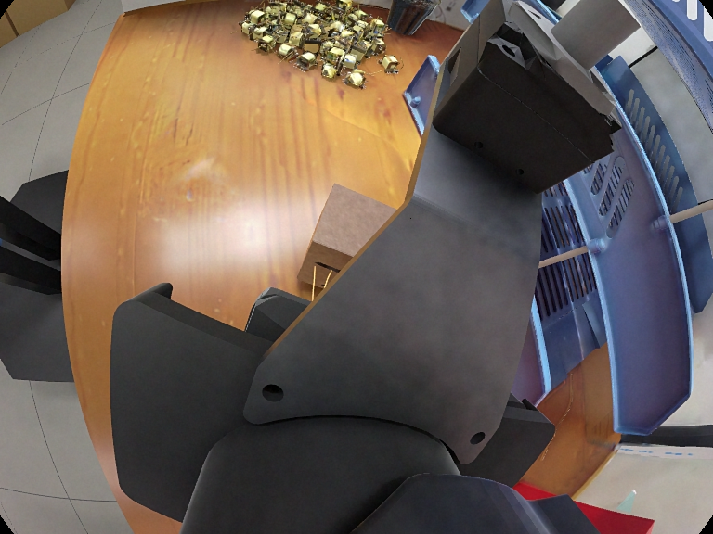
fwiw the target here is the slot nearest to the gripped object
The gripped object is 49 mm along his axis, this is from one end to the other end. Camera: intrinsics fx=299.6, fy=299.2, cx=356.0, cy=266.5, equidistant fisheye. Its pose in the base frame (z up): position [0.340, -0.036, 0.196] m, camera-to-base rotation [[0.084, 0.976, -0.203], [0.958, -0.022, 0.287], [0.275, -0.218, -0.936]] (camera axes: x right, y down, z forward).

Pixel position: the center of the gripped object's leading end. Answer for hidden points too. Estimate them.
(333, 270)
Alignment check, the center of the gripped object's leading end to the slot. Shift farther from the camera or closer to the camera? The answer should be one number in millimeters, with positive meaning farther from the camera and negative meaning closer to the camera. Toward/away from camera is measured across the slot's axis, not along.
0.4
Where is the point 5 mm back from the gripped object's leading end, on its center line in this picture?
(331, 277)
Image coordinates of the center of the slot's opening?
(333, 269)
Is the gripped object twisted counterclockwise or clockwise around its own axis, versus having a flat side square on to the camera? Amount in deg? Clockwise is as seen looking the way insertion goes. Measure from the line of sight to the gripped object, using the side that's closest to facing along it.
counterclockwise, 4.8°
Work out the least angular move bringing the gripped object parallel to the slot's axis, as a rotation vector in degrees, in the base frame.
[2, 5, 0]
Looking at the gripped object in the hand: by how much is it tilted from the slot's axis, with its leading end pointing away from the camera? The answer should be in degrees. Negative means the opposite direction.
5.8
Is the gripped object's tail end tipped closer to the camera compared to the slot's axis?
yes
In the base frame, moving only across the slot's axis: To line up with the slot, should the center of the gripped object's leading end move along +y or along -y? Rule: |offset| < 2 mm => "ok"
ok
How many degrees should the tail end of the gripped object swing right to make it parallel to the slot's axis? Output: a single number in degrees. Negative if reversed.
-1.1
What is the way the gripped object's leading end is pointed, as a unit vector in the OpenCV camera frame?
[0.17, -0.78, 0.60]
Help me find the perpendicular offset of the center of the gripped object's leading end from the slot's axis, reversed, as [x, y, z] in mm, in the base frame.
[0.1, 0.0, -0.4]
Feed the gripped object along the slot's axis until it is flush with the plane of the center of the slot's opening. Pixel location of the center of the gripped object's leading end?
(333, 269)
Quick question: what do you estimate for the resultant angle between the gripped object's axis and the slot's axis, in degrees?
5.9°
